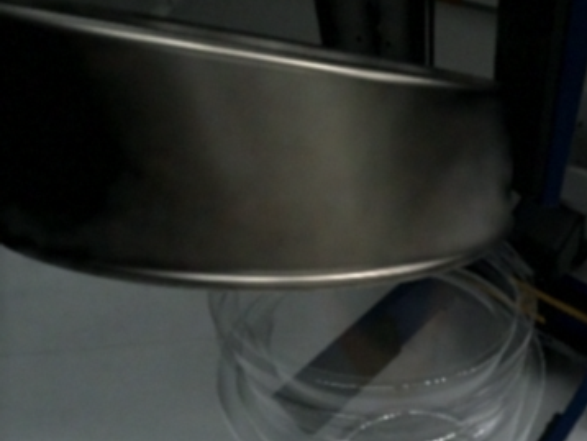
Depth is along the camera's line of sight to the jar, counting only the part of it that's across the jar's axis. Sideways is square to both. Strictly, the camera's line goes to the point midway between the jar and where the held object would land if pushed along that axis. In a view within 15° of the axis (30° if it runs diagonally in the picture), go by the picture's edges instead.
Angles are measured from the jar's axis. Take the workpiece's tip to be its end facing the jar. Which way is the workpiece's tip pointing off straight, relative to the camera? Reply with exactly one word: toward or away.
toward

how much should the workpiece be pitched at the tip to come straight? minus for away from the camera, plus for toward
-11°

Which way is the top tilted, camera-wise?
Away from the camera.

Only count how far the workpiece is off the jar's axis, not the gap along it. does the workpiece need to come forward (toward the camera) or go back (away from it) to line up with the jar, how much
forward, 7.9 mm

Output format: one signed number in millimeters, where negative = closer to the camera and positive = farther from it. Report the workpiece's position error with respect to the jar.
7.9

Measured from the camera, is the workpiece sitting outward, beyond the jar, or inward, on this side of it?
Outward

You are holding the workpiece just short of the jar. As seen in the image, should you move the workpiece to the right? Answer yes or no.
Yes

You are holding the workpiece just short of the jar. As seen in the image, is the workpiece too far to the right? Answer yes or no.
No
